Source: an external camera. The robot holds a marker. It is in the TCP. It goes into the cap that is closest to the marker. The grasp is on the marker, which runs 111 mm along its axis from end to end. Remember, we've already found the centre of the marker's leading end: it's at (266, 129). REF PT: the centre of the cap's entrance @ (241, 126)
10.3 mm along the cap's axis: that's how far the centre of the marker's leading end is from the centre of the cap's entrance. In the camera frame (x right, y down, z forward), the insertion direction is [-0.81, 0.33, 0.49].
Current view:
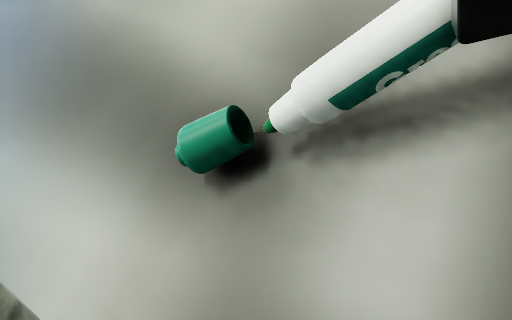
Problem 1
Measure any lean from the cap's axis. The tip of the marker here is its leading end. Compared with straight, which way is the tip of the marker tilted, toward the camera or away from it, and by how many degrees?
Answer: Away from the camera, 11°
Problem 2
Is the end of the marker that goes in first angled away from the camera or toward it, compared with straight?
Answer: away
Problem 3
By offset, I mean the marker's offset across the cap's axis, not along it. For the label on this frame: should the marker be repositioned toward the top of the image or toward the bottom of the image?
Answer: Top
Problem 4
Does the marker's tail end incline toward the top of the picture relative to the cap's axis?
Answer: Yes
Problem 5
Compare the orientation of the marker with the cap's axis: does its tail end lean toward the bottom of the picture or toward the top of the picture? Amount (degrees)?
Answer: 8° up
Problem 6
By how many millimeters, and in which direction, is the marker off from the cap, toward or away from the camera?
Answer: 3 mm toward the camera
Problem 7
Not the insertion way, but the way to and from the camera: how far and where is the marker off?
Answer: 3 mm too close to the camera
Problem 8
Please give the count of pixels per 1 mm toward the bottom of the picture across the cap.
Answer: 2.8
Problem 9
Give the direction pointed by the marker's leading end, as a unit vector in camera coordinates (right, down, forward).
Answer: [-0.65, 0.40, 0.65]
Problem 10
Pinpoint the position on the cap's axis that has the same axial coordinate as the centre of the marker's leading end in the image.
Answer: (264, 115)
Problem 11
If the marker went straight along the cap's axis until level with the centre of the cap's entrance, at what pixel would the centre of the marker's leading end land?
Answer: (242, 139)
